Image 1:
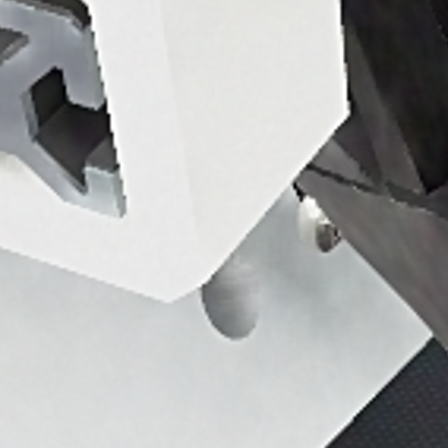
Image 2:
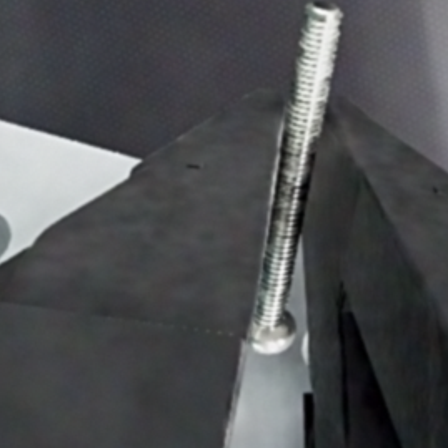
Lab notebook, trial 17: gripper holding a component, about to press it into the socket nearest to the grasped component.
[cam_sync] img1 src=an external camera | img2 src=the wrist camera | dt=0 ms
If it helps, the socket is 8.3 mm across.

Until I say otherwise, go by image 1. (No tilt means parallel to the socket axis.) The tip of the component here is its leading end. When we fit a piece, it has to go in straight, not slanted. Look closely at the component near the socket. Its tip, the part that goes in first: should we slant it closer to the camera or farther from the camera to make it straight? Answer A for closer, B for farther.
B
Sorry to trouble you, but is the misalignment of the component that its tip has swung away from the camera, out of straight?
No
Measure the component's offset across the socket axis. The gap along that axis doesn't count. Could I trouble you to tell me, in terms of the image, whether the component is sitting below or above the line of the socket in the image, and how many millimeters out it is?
Above, 6 mm
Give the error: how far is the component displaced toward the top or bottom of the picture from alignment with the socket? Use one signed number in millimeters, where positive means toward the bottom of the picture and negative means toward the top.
-6 mm
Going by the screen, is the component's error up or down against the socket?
The error is up on the screen.
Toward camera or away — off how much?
7 mm away from the camera.
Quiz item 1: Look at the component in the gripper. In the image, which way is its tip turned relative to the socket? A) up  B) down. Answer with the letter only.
A
